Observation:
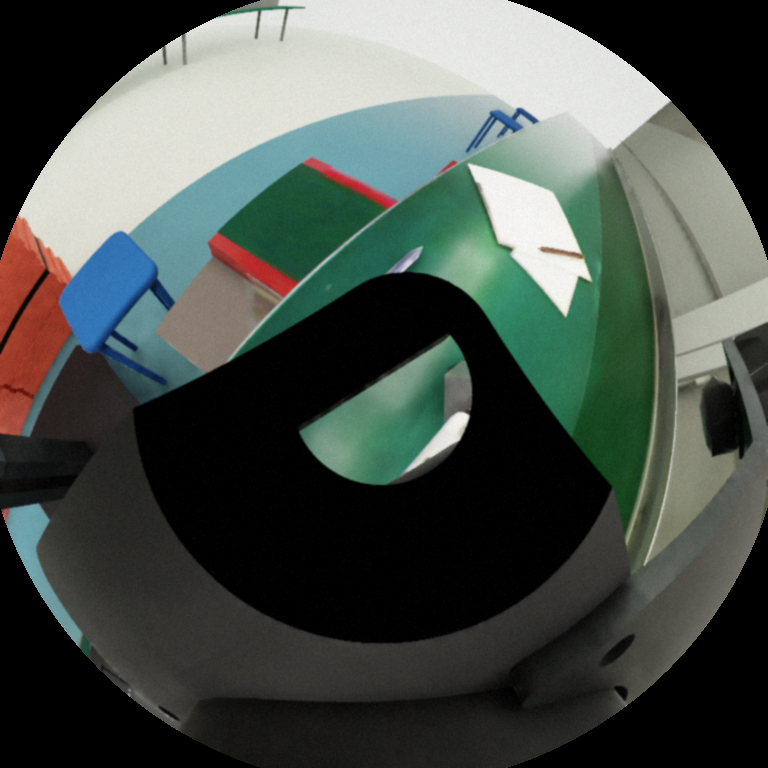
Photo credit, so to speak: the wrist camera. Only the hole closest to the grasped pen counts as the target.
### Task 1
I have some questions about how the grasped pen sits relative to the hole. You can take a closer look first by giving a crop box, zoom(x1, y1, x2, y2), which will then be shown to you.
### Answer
zoom(430, 360, 530, 460)
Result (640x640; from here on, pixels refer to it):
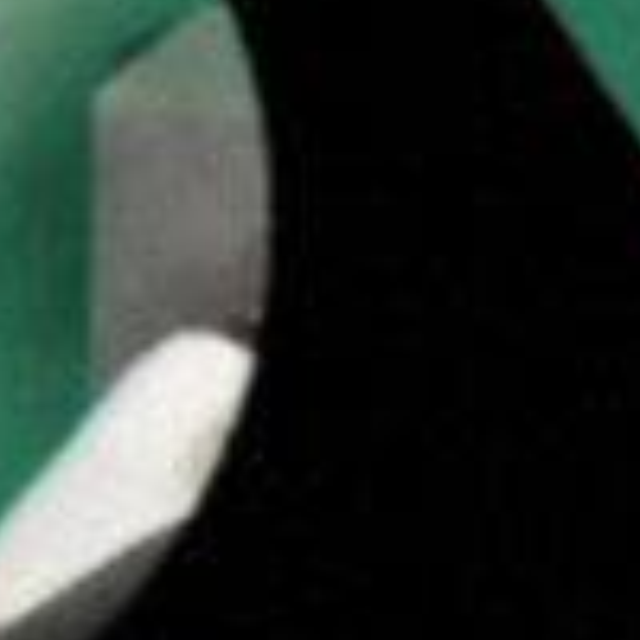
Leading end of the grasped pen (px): (259, 323)
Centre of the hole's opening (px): (295, 301)
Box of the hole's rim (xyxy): [211, 217, 382, 382]
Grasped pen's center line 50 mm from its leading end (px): (95, 553)
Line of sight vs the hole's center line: 28°
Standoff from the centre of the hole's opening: 1.4 mm
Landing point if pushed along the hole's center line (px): (262, 318)
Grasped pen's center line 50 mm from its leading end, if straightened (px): (96, 551)
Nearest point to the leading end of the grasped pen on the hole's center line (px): (292, 306)
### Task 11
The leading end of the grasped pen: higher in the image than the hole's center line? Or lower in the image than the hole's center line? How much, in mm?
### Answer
Lower, 3.0 mm
